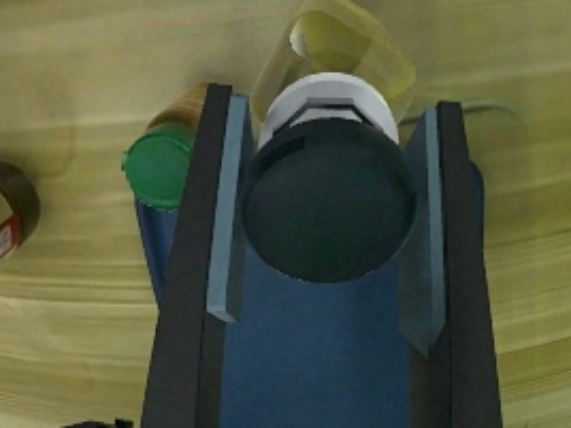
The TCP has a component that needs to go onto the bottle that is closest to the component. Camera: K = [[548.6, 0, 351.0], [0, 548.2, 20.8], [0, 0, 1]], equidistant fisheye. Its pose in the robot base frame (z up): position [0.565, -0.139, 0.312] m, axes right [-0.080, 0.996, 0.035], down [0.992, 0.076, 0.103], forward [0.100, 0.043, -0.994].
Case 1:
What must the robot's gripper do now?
Tilt the component's tail end 4 degrees nearer to the camera, pivoting on its leading end. Then slide it straight on.

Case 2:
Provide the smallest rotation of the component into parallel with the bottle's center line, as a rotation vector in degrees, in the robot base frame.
[2, -4, 0]

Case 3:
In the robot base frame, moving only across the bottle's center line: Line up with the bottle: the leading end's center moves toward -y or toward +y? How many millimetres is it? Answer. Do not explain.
0.0 mm

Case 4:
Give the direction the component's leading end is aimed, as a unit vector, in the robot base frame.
[-0.06, -0.03, -1.00]

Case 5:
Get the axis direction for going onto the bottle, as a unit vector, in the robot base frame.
[0.00, 0.00, -1.00]

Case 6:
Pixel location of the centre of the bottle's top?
[328, 157]

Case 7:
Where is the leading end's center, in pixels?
[328, 195]

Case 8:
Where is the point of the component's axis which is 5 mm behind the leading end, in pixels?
[328, 207]

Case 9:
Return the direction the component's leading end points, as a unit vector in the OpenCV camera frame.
[-0.06, -0.17, 0.98]

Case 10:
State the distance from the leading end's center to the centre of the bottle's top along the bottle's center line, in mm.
20.5 mm

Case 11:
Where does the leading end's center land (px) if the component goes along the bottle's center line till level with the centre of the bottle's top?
[328, 157]

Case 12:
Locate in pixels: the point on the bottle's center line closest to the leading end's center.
[328, 194]
